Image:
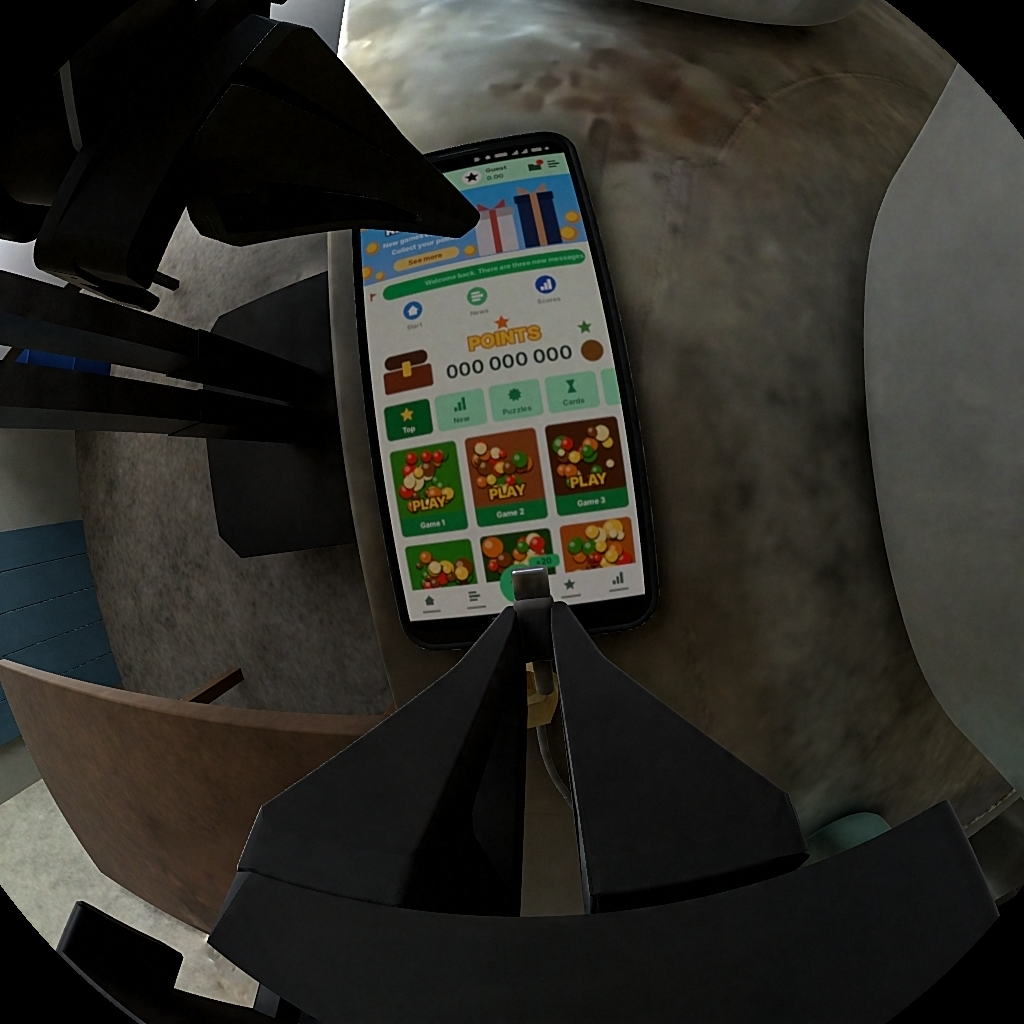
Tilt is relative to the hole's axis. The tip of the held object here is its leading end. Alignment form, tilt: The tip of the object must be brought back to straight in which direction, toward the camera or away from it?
The tip must be brought back 13.8° away from the camera.

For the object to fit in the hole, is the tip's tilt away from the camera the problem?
No

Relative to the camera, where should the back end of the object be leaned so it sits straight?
Toward the camera

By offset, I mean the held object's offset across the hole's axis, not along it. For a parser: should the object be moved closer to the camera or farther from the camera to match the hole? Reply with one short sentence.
It should be moved farther from the camera.

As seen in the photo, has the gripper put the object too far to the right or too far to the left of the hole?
It has put it too far to the right.

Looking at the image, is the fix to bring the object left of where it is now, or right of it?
The fix is to bring it left.

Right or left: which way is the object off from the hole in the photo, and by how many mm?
Right, 5 mm

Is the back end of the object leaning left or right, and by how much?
Right, 5.1°
